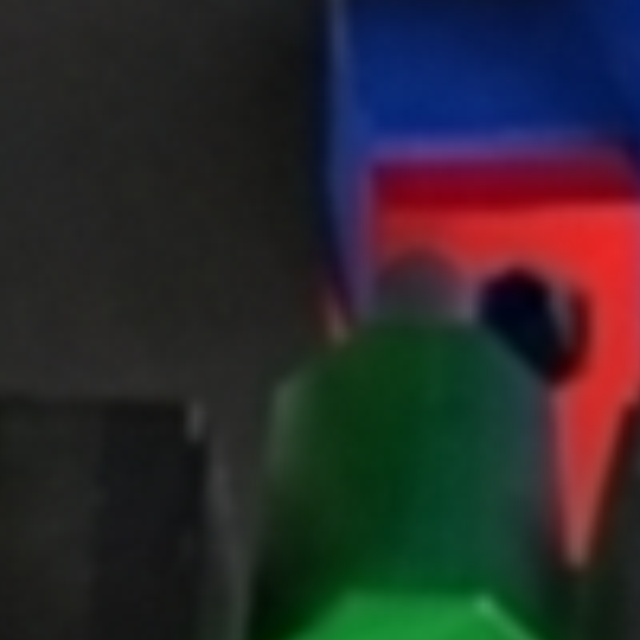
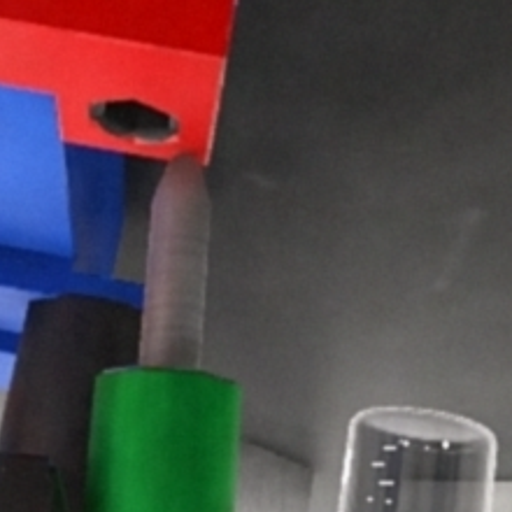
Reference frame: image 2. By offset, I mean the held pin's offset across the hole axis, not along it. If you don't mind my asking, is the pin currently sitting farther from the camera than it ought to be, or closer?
farther
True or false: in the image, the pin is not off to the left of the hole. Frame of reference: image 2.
True
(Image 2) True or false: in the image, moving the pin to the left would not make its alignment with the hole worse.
True
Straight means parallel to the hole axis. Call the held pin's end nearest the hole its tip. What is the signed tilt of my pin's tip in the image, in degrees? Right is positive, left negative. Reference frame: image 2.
-6°
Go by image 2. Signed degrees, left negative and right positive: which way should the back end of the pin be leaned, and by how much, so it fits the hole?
-6°
